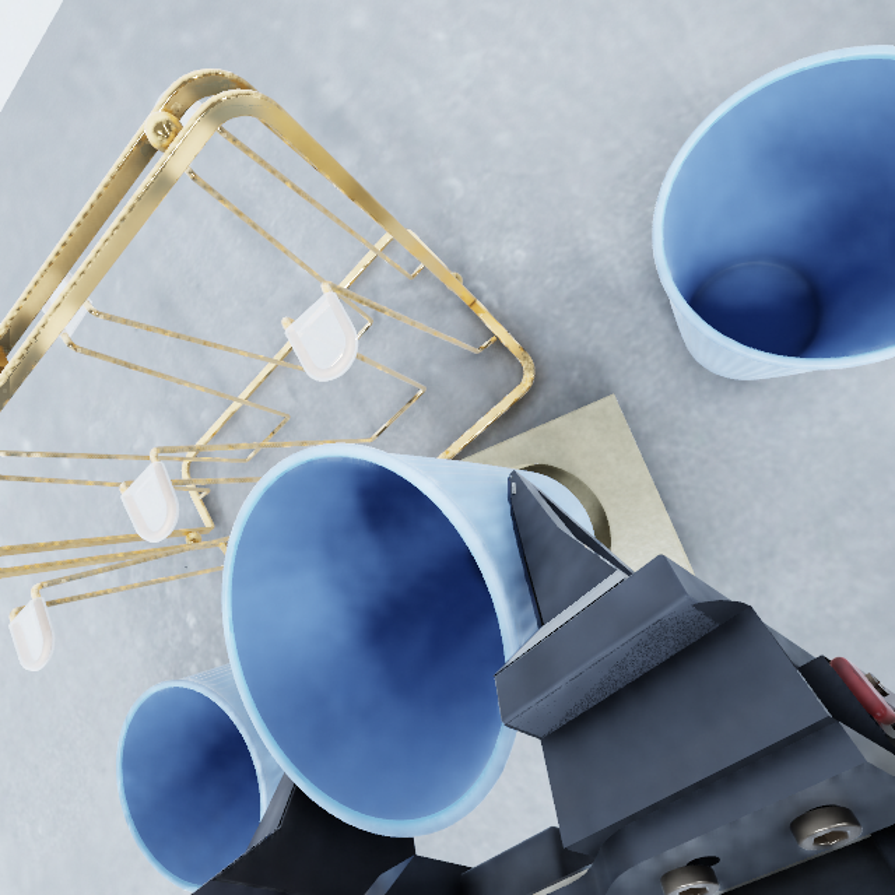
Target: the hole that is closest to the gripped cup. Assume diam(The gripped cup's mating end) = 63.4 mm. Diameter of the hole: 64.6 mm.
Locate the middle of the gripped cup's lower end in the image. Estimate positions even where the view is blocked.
[526, 541]
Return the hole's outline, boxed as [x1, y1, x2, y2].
[466, 464, 610, 610]
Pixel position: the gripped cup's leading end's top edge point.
[523, 471]
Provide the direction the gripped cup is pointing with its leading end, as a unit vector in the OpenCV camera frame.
[0.52, -0.03, 0.86]
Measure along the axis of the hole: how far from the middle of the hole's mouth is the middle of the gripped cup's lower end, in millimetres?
Can't tell exactly from nearly end-on: roughly 17 to 41 mm. A side view would help.
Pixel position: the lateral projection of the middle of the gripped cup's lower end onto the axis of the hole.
[523, 543]
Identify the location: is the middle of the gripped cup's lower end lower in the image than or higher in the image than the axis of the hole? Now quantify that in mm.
1 mm higher
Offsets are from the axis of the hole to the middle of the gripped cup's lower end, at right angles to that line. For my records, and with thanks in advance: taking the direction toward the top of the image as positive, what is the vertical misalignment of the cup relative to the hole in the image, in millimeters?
+1 mm
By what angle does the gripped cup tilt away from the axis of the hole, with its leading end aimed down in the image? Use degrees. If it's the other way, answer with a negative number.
-4
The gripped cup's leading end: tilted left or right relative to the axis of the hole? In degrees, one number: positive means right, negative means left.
9
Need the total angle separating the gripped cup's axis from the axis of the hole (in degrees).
10
